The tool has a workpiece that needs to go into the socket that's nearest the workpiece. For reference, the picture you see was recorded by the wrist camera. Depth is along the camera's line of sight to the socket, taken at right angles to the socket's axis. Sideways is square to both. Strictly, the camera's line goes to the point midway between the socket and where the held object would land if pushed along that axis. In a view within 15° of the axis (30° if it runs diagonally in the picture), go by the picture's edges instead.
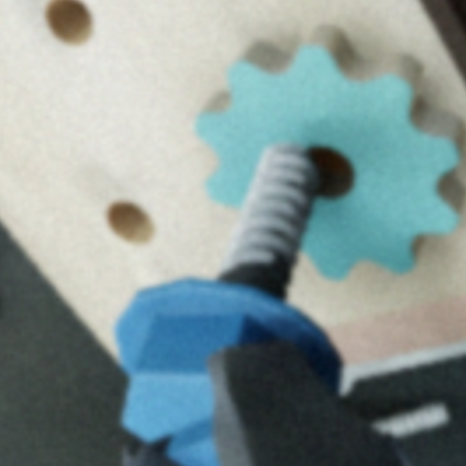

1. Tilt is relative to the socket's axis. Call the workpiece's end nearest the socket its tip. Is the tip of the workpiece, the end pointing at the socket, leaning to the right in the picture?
No

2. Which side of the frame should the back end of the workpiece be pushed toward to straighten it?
Left

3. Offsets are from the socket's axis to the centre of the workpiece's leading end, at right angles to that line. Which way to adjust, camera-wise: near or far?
Far.

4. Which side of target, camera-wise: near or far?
Near.

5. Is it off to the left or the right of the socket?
left

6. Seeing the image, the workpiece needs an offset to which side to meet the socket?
The right
